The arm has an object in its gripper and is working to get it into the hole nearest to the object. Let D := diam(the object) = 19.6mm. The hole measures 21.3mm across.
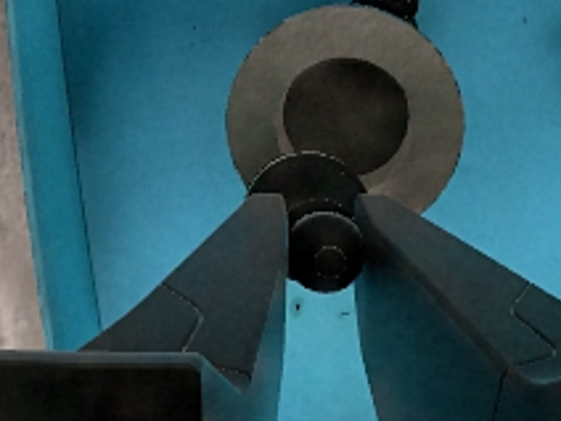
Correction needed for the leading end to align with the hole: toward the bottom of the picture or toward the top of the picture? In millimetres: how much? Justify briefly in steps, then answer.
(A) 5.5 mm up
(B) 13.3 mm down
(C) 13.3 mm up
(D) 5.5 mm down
Leading end at [304, 212], hole at [344, 126]
Gap along the axis ≈ 2.3 mm
Pushed straight in, it lands at [305, 208]
Its miss has a component of 83.8 px toward the bottom of the picture
Scale that way ≈ 6.3 px/mm
Offset = 83.8 / 6.3 = 13.3 mm
Answer: C
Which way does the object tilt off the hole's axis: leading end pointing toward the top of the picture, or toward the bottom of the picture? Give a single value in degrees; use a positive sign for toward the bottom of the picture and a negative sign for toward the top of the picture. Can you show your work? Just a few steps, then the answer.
Leading end at [304, 212]
30 mm back along its center line: [327, 256]
If it were straight, that would be at [289, 274]
The difference has a component of 18.3 px toward the top of the picture
At about 7.9 px/mm, that's 18.3 / 7.9 = 2.3 mm
Its back end leans asin(2.3 / 30) = 4° that way, so its leading end points toward the bottom of the picture
Answer: 4
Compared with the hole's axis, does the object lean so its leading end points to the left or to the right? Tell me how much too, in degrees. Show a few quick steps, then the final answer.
Leading end at [304, 212]
30 mm back along its center line: [327, 256]
If it were straight, that would be at [289, 274]
The difference has a component of 37.1 px to the right
At about 8.3 px/mm, that's 37.1 / 8.3 = 4.5 mm
Its back end leans asin(4.5 / 30) = 9° that way, so its leading end points to the left
Answer: 9° left
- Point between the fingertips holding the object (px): [311, 232]
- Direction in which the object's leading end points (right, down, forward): [-0.03, -0.19, 0.98]
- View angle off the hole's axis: 9°
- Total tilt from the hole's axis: 10°
